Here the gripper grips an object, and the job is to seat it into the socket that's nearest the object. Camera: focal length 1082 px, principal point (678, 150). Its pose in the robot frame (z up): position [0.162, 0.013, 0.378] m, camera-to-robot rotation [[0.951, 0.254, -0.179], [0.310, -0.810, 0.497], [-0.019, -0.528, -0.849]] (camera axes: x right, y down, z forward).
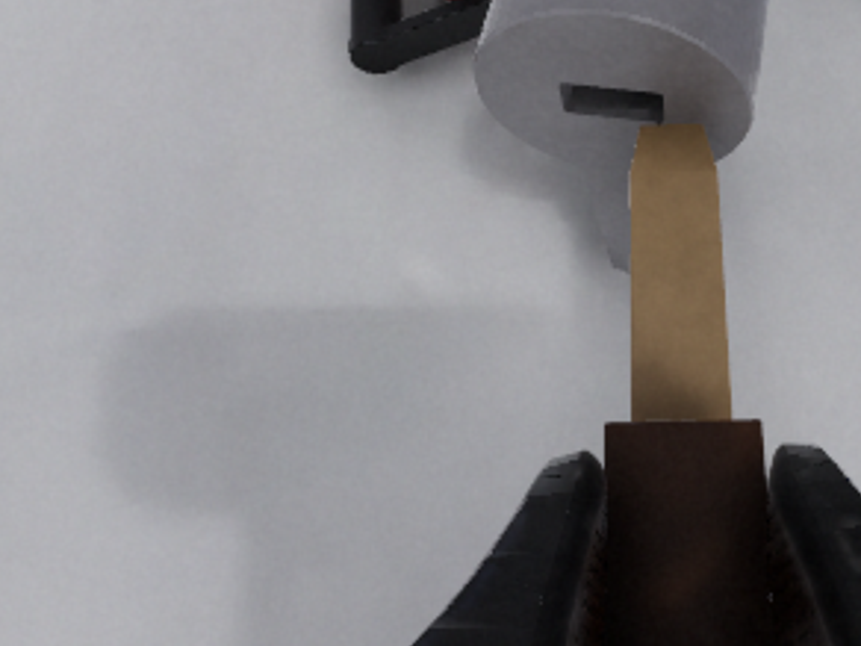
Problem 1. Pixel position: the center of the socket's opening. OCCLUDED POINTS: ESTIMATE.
(612, 103)
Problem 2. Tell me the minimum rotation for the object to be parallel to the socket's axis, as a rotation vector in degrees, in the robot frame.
[3, 0, -10]
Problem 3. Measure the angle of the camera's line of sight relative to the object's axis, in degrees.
54
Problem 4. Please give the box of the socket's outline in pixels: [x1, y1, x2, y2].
[558, 82, 664, 123]
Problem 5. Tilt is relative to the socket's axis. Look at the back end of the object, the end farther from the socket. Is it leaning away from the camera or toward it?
Toward it
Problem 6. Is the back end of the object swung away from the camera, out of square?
No
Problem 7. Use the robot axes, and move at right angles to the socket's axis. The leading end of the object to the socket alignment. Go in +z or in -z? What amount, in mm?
3 mm +z
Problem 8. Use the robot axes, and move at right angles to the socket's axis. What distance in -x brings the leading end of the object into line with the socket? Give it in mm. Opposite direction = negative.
8
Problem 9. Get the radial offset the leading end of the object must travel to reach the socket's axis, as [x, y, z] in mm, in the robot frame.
[-8.4, -1.5, 2.6]
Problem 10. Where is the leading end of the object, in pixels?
(671, 127)
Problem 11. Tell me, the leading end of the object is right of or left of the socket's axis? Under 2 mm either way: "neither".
right
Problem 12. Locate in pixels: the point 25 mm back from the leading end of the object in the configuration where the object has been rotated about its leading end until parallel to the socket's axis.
(644, 287)
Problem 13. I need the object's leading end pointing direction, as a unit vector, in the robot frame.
[-0.34, 0.94, -0.05]
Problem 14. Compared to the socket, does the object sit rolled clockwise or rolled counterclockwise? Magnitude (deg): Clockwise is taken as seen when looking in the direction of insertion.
2 deg clockwise
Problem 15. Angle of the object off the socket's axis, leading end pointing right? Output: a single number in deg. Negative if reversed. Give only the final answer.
-9
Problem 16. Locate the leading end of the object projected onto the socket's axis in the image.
(610, 110)
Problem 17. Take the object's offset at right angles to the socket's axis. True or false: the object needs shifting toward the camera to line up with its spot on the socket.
True
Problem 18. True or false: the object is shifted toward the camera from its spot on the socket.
False
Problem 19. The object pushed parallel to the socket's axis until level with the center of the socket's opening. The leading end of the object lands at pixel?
(672, 119)
